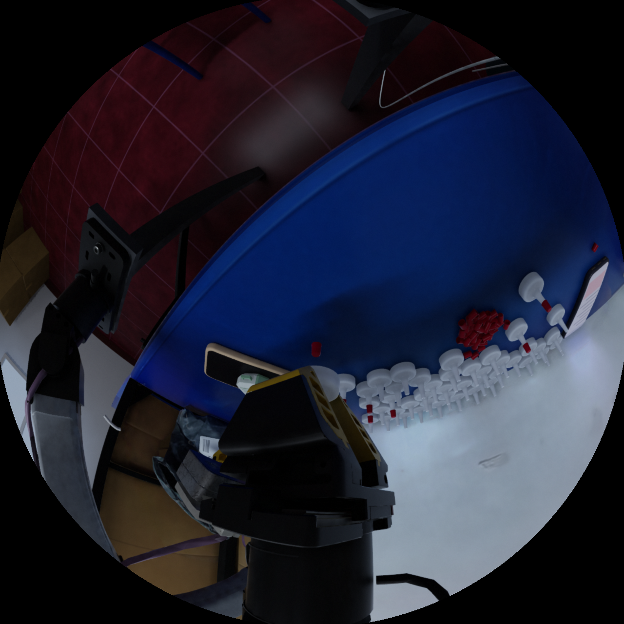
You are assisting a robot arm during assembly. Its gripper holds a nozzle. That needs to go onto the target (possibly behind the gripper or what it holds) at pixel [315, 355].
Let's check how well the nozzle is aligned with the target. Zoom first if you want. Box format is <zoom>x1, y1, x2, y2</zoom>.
<zoom>260, 330, 360, 430</zoom>
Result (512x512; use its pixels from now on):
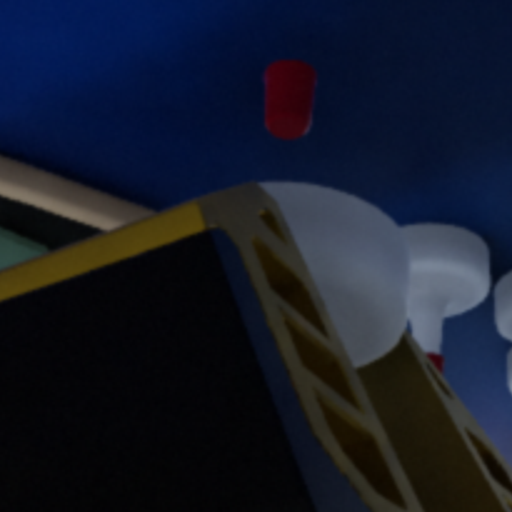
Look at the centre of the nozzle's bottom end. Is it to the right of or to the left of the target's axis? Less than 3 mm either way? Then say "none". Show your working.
Leading end at [293, 252], target at [287, 128]
Gap along the axis ≈ 25.1 mm
Pushed straight on, it lands at [301, 106]
Its miss has a component of 12.8 px to the right
Scale that way ≈ 6.58 px/mm
Offset = 12.8 / 6.58 = 1.9 mm
Answer: none
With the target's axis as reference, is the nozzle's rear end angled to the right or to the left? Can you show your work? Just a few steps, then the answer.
Leading end at [293, 252]
10 mm back along its center line: [285, 314]
If it were straight, that would be at [289, 318]
The difference has a component of 3.7 px to the left
At about 7.64 px/mm, that's 3.7 / 7.64 = 0.5 mm
Its rear end leans asin(0.5 / 10) = 3° that way, so its leading end points to the right
Answer: Left
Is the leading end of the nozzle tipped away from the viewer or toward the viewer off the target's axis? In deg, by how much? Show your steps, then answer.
If it were straight, the nozzle would be seen about 61° from end-on
It's seen about 56° from end-on
Its rear end leans 61 - 56 = 5° toward the viewer, so its leading end points away from the viewer
Answer: 5° away
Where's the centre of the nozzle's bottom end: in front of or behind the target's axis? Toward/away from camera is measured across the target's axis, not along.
In front
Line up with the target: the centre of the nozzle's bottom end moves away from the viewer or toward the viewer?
Away
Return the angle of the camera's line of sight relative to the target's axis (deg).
55
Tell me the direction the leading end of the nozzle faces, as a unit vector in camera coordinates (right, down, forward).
[0.11, -0.61, 0.78]
